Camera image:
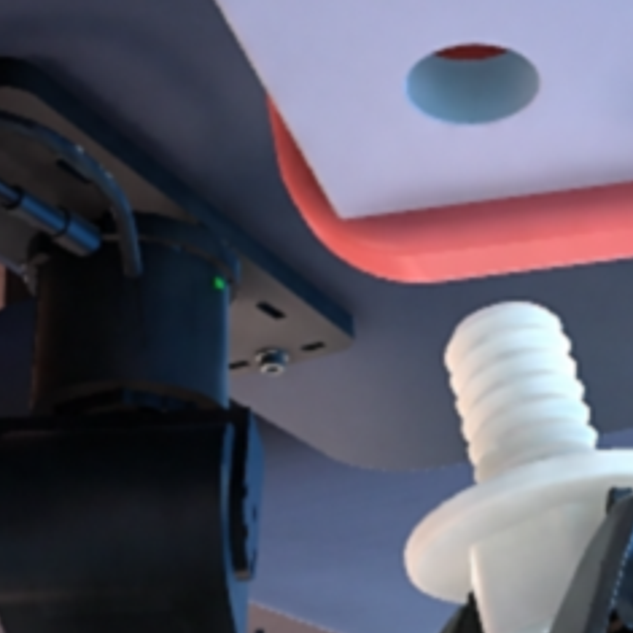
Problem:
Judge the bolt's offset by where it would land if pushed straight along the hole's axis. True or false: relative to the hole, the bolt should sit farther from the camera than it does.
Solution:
False

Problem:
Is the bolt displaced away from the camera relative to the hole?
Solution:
Yes

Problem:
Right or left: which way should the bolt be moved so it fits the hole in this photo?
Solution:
left

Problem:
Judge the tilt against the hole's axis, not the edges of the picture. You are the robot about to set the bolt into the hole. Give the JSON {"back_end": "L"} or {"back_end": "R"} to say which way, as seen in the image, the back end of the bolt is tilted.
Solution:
{"back_end": "R"}

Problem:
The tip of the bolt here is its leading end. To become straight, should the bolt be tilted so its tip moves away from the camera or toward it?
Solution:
It should be tilted so its tip moves toward the camera.

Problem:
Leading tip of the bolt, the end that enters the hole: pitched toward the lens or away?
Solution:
Away

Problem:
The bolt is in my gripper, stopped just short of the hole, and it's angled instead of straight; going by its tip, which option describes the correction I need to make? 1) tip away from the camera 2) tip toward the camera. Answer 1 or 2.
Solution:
2
